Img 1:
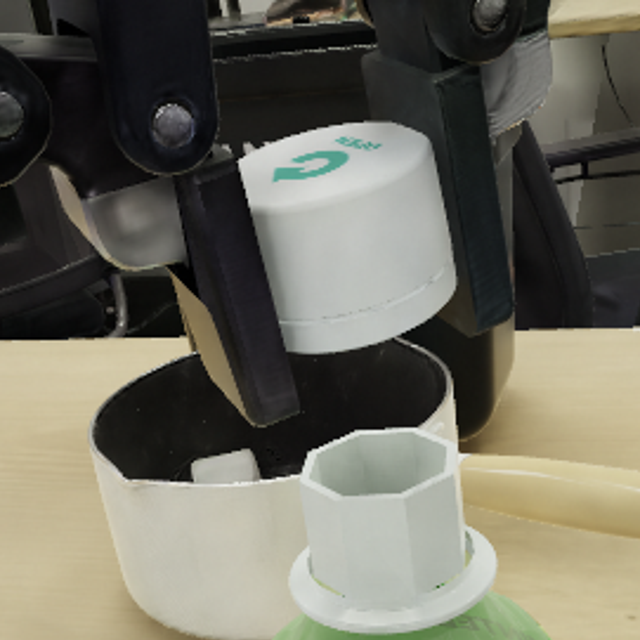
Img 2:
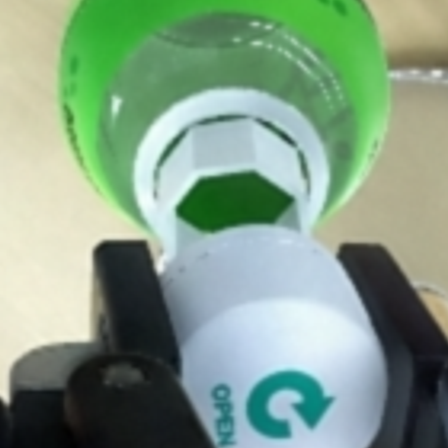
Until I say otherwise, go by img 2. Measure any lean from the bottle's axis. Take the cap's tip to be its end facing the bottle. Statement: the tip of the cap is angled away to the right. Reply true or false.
false
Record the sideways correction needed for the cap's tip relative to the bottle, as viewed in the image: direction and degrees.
Right, 8°
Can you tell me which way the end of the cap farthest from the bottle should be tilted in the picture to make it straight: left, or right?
Left
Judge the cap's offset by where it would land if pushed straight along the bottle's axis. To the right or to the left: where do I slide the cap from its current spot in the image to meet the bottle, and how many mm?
To the left, 0.8 mm
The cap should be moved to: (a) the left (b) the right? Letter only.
a
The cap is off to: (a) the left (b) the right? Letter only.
b
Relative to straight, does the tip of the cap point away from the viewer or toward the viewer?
away
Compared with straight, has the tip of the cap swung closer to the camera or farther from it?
farther
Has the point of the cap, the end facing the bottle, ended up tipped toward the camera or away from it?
Away from it
